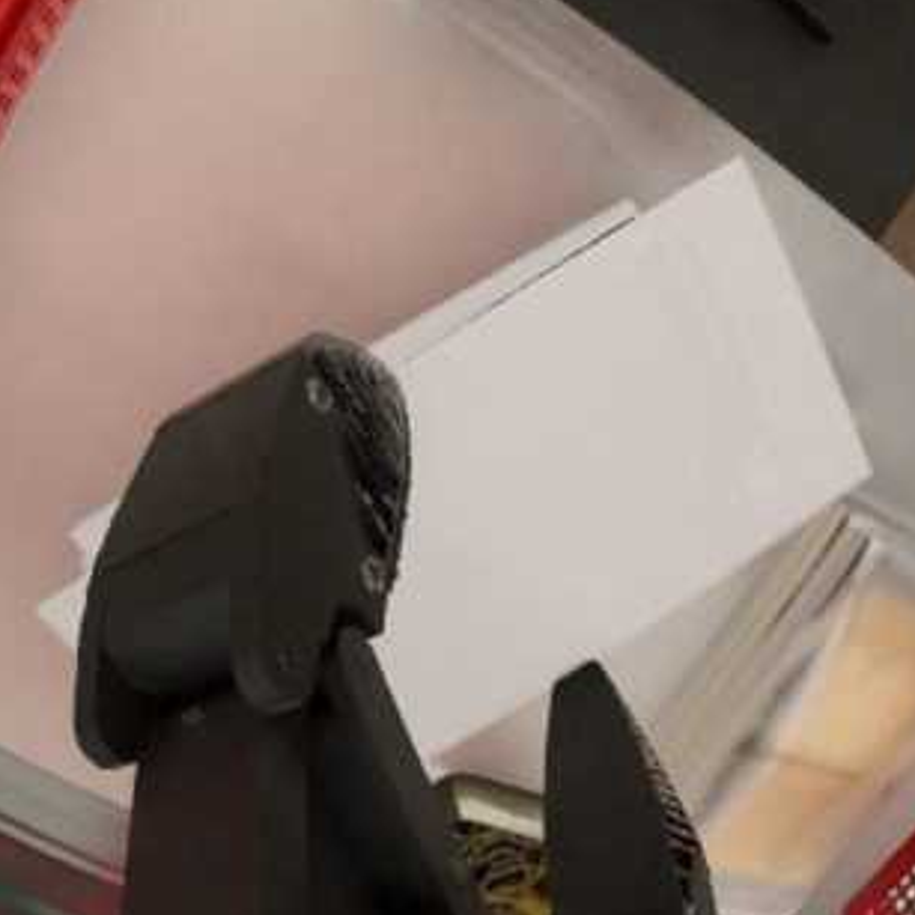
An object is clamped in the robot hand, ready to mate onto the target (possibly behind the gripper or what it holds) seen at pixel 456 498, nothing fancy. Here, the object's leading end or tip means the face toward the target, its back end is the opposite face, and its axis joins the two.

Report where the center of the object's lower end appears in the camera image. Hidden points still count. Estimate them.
[479, 547]
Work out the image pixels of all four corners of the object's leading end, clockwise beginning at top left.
[37, 607], [739, 155], [868, 470], [285, 831]
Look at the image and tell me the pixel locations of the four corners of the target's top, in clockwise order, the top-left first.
[125, 551], [645, 207], [768, 439], [298, 745]
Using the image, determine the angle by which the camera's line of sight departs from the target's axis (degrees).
23°
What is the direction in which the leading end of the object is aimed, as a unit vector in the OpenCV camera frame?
[-0.28, -0.33, 0.90]
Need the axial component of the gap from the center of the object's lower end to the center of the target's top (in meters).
0.0410 m
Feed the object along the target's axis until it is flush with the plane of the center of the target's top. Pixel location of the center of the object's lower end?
[452, 481]
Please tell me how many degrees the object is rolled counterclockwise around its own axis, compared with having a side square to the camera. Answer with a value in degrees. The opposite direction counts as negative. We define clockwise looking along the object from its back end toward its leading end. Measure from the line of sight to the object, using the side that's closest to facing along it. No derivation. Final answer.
13
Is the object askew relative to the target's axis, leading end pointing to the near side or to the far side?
Near side
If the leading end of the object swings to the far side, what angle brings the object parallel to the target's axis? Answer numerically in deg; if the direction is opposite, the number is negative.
7
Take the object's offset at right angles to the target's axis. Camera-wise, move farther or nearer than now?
Farther
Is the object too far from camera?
No
